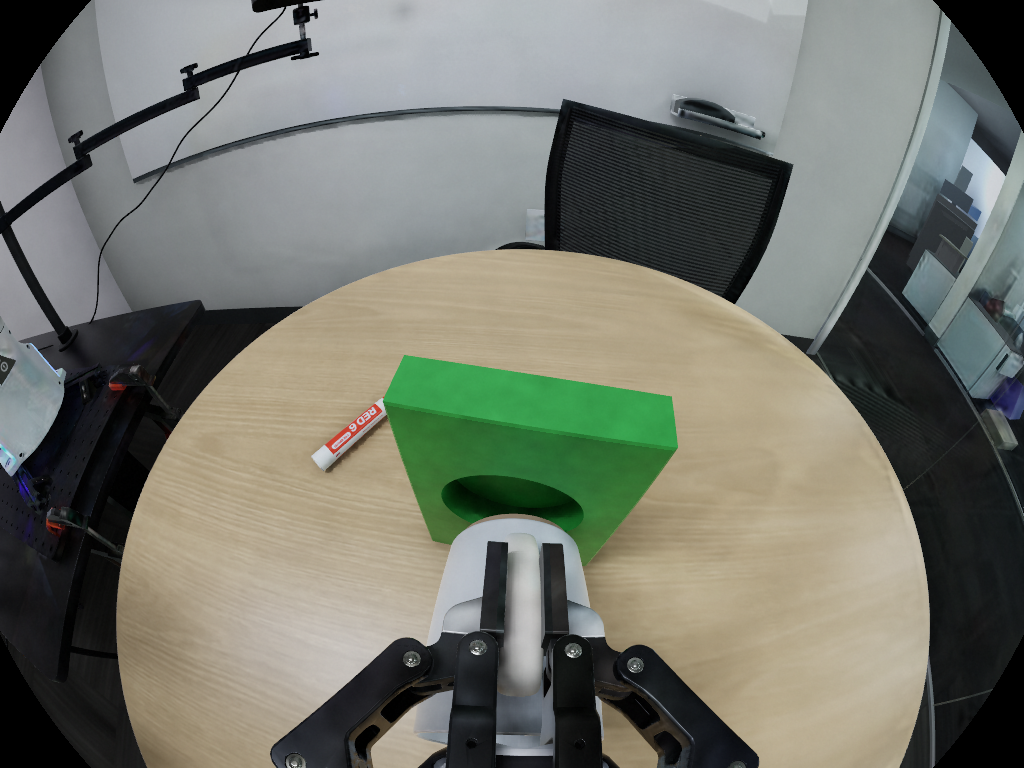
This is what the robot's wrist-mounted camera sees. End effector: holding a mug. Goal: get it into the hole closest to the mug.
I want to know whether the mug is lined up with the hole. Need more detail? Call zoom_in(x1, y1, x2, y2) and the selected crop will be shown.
zoom_in(350, 288, 830, 768)
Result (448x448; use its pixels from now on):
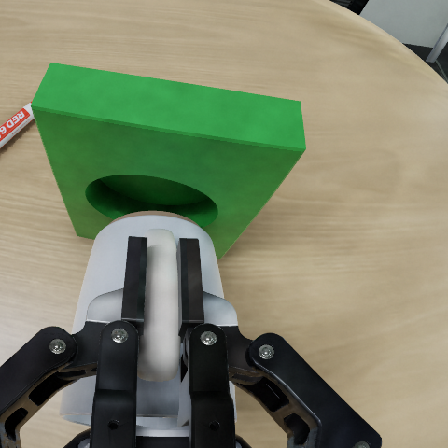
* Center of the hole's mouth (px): (150, 207)
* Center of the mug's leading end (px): (153, 242)
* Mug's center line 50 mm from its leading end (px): (151, 308)
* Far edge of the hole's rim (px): (147, 229)
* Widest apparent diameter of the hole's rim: 134 px
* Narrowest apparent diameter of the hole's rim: 53 px
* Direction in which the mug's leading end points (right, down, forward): [0.03, -0.53, 0.85]
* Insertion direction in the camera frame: [0.16, -0.74, 0.66]
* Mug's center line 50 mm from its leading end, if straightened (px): (141, 312)
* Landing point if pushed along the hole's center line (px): (156, 225)
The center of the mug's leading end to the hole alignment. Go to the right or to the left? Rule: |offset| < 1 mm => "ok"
Left
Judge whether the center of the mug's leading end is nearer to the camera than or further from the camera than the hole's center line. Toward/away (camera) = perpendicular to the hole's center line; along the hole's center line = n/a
Further
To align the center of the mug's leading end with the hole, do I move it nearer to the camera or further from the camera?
Nearer
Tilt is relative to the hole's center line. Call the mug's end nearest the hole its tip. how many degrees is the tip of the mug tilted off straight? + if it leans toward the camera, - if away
-17°
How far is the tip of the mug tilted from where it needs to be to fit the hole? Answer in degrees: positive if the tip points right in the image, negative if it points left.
-6°
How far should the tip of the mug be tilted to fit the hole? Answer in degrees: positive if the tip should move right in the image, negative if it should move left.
+6°
